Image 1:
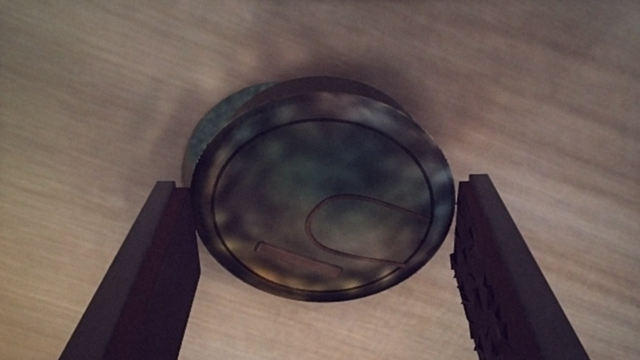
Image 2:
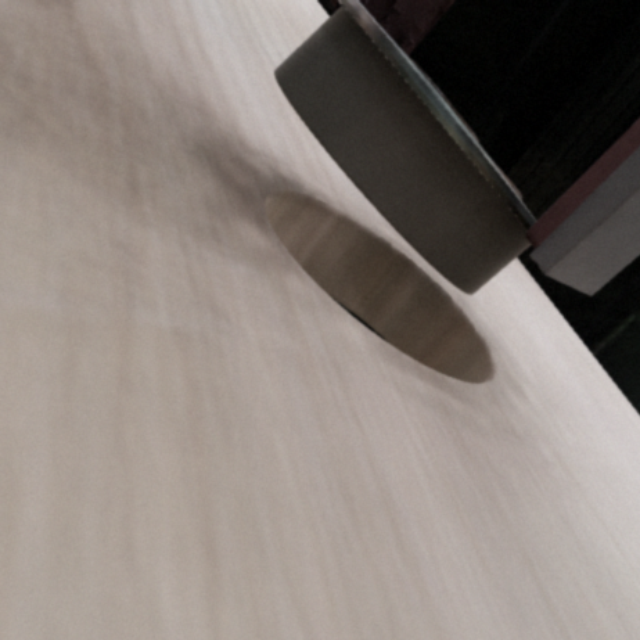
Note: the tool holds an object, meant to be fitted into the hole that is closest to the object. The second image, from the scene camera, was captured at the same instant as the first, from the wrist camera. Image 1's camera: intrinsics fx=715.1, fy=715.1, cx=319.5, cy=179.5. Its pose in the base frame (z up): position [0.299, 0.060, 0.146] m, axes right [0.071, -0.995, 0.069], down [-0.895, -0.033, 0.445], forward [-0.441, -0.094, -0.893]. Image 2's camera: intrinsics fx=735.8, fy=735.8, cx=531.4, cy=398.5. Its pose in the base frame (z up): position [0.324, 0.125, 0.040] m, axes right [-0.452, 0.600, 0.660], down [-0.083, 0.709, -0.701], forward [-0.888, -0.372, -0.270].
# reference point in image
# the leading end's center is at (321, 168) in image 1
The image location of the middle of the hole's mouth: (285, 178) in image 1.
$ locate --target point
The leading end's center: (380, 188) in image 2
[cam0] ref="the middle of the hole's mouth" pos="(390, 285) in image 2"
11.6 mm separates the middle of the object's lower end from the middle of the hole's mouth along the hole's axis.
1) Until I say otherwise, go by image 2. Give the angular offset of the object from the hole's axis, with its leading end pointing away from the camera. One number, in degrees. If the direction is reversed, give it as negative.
-6
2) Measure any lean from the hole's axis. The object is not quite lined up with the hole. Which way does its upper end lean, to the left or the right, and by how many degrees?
To the right, 9°
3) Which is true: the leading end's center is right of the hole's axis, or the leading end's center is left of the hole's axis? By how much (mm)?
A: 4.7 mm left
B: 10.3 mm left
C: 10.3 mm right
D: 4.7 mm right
B
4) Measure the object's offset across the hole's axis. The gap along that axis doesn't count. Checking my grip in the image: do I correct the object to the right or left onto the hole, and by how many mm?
Right, 10.3 mm
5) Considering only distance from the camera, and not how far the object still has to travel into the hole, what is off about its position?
It is too close to the camera
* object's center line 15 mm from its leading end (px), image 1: (321, 216)
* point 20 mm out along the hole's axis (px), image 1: (288, 224)
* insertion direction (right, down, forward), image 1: [-0.07, -0.45, 0.89]
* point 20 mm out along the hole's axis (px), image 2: (468, 190)
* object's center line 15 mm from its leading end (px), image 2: (454, 122)
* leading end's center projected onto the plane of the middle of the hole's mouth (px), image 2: (335, 246)
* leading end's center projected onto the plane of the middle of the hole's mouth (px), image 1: (317, 145)
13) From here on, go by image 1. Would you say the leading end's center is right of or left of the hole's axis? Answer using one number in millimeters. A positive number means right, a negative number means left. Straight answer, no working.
7.8
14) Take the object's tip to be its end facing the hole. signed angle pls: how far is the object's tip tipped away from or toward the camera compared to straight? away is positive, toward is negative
-9°
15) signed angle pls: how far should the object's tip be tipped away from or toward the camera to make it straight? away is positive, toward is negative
+9°
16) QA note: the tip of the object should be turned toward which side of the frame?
Left
